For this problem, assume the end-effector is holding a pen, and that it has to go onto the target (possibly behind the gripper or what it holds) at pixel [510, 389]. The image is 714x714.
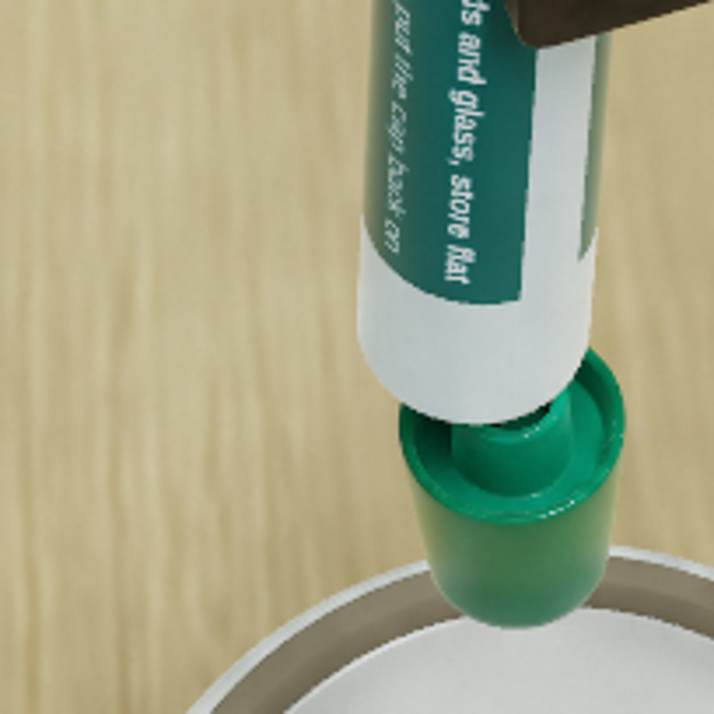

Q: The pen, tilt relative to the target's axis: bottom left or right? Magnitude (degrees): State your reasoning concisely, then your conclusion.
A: Bottom at (472, 327)
30 mm back along its center line: (486, 113)
If it were straight, that would be at (462, 123)
The difference has a component of 25.3 px right
At about 13.63 px/mm, that's 25.3 / 13.63 = 1.9 mm
Its upper end leans asin(1.9 / 30) = 4° that way, so its bottom points left
Answer: Left, 4°

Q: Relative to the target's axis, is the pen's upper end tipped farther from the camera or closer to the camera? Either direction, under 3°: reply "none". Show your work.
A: If it were straight, the pen would be seen about 30° from end-on
It's seen about 32° from end-on
Its upper end leans 32 - 30 = 2° farther from the camera, so its bottom points closer to the camera
Answer: none

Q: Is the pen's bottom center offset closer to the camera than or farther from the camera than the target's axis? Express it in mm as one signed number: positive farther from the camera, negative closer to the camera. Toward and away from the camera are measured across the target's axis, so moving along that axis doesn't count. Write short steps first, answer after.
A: Bottom at (472, 327), target at (510, 389)
Gap along the axis ≈ 13.2 mm
Pushed straight on, it lands at (477, 408)
Its miss has a component of 17.1 px closer to the camera
Scale that way ≈ 10.89 px/mm
Offset = 17.1 / 10.89 = 1.6 mm
Answer: -1.6

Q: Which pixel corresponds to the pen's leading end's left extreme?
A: (356, 328)

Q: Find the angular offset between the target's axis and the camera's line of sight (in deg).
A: 29°

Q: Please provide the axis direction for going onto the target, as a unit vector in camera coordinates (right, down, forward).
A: [0.03, 0.56, 0.82]

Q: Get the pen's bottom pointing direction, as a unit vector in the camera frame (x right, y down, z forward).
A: [-0.03, 0.59, 0.81]

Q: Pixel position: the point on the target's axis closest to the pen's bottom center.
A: (507, 308)
